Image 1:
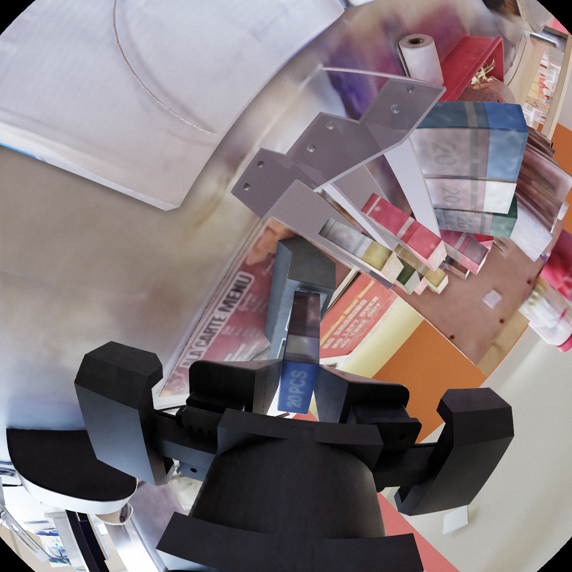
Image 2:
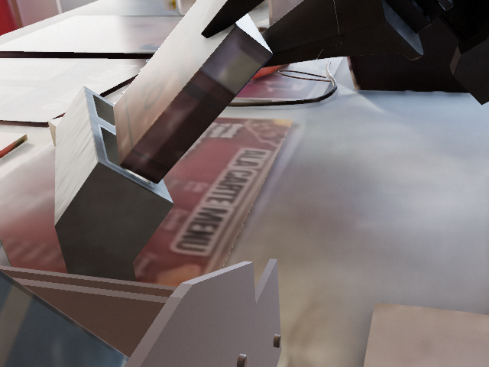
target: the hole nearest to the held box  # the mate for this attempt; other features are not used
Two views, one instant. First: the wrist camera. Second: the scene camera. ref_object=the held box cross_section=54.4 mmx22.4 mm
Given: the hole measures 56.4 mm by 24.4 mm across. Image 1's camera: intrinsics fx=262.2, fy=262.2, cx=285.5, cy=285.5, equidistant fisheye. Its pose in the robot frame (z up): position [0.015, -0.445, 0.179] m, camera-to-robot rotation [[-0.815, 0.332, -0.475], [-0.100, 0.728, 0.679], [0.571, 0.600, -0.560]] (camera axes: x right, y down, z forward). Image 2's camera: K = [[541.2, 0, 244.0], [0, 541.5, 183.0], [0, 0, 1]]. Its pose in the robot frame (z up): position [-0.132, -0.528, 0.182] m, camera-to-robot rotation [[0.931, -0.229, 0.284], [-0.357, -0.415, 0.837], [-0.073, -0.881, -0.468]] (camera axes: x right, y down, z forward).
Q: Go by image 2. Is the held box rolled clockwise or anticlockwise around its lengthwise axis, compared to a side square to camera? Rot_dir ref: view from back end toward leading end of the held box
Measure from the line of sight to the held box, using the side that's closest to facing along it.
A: anticlockwise

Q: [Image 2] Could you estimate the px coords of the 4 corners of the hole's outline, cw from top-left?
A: (100, 125), (136, 147), (151, 184), (108, 160)

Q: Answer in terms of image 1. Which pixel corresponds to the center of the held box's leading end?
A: (303, 317)

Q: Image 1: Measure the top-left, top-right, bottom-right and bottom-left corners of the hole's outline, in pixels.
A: (298, 289), (325, 296), (309, 333), (286, 328)

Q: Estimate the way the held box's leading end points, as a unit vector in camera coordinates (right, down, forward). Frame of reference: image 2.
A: [-0.65, 0.67, 0.35]

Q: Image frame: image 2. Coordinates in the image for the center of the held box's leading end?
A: (134, 143)

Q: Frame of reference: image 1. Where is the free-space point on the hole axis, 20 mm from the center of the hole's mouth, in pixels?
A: (302, 330)

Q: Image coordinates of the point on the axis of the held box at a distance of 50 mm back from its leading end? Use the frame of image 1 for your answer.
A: (300, 355)

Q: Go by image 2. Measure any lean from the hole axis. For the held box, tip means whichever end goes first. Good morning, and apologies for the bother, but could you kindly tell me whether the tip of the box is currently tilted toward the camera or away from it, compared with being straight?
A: Away

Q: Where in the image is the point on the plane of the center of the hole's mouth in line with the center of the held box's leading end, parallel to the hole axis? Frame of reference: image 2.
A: (125, 156)

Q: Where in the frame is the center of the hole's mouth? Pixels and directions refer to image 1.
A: (304, 313)

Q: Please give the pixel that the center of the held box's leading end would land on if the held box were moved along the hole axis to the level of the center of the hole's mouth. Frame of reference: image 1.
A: (304, 311)

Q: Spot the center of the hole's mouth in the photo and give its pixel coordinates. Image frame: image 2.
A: (124, 153)

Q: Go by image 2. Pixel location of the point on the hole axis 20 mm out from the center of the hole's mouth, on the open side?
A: (145, 122)

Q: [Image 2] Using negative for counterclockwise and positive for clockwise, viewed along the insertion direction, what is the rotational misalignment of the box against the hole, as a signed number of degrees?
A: -7°

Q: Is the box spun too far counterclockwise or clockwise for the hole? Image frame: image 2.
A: Counterclockwise

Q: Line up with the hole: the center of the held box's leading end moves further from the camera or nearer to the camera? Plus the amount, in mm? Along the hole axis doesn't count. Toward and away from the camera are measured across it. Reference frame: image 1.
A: further, 3.3 mm
